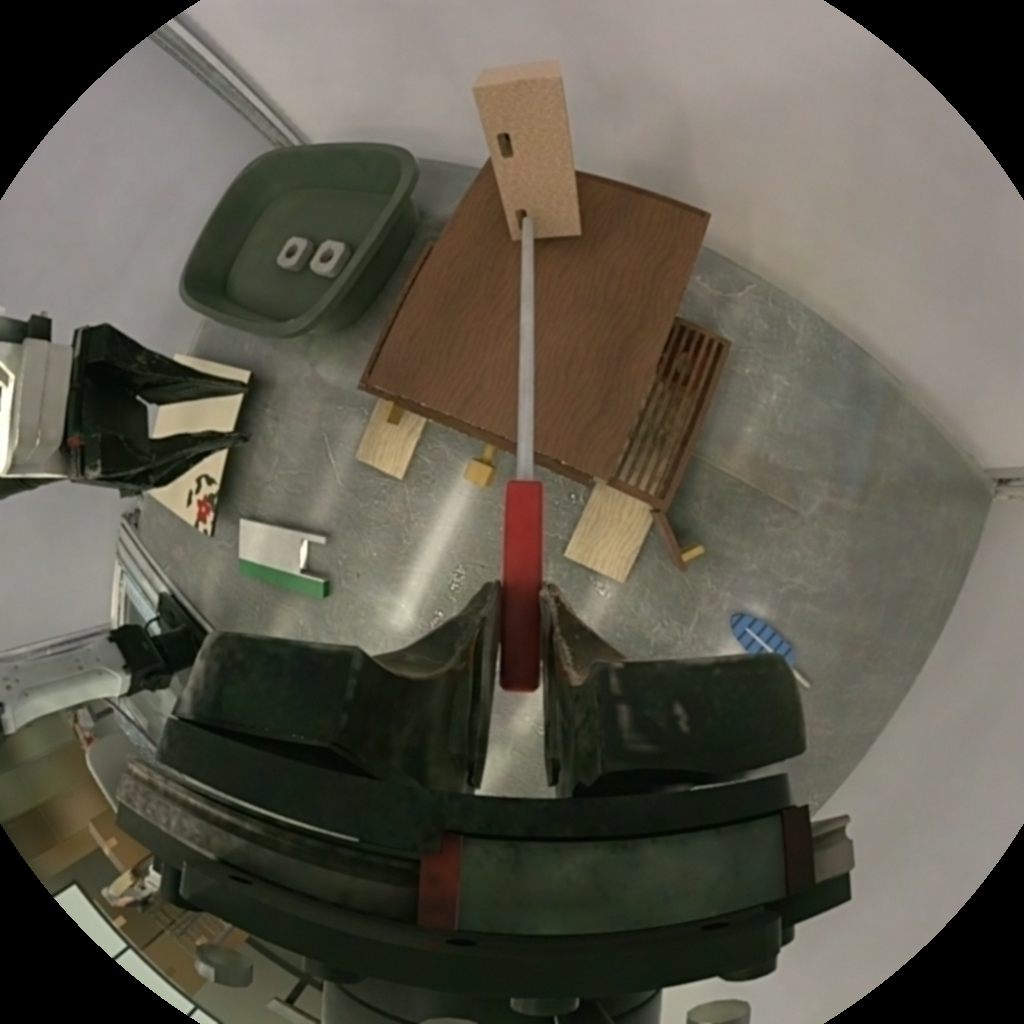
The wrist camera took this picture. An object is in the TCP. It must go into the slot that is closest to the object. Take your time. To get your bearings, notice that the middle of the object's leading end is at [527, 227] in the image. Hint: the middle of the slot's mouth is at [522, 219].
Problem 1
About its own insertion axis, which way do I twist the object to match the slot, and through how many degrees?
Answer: Counterclockwise, through 9 degrees.

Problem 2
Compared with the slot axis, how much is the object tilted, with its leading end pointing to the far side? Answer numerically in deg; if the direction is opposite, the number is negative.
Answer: -2

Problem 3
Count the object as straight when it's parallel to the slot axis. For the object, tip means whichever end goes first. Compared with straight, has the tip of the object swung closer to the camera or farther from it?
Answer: closer

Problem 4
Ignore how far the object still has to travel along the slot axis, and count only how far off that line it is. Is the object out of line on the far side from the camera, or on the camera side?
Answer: On the camera side, 2.4 mm.

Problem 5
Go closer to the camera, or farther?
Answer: Farther.

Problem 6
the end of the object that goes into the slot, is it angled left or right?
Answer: left

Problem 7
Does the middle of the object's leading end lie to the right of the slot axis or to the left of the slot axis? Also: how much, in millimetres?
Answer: Right, 3.6 mm

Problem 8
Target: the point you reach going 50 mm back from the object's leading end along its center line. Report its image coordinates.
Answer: [527, 278]

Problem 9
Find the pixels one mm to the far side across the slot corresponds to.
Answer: 1.3

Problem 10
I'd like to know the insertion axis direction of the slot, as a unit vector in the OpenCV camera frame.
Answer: [0.05, -0.95, 0.30]

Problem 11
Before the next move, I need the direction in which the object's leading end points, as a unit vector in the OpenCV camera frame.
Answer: [0.03, -0.96, 0.27]

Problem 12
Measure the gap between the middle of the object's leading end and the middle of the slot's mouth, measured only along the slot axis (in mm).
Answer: 12.1 mm

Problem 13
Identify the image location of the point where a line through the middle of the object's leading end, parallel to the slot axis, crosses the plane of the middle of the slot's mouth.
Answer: [528, 217]

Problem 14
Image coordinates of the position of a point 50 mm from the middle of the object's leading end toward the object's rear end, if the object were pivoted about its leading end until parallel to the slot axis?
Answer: [525, 276]

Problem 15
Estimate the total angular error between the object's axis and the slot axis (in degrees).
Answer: 2°
